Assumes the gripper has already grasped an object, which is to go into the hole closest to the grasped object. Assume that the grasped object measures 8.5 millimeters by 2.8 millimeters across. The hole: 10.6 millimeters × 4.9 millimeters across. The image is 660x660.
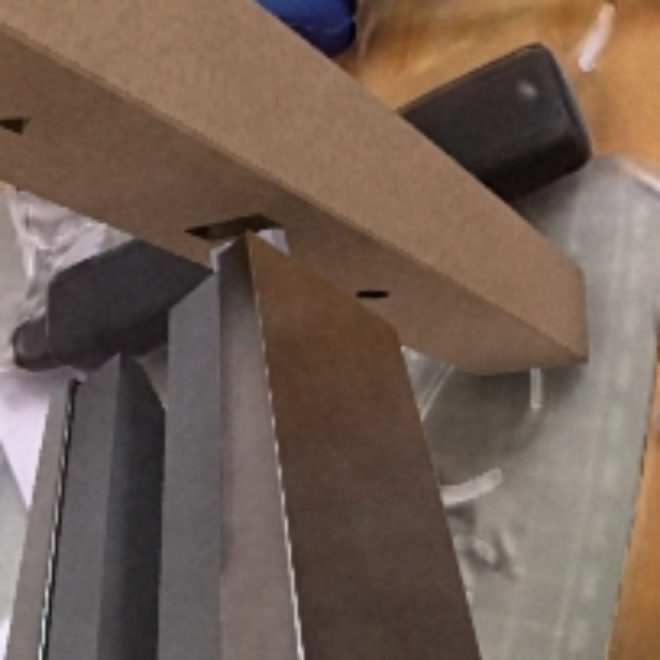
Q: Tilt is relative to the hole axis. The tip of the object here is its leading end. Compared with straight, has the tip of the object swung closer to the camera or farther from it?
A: closer

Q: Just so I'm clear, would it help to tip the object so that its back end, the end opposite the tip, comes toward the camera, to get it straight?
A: Yes

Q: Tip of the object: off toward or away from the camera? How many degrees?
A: Toward, 6°

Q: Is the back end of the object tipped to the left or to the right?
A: right

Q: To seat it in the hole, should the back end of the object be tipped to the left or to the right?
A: left

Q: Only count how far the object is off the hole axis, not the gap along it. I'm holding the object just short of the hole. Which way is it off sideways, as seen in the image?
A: Right.

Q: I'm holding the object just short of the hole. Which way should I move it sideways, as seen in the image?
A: Left.

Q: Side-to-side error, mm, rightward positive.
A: 1.5 mm
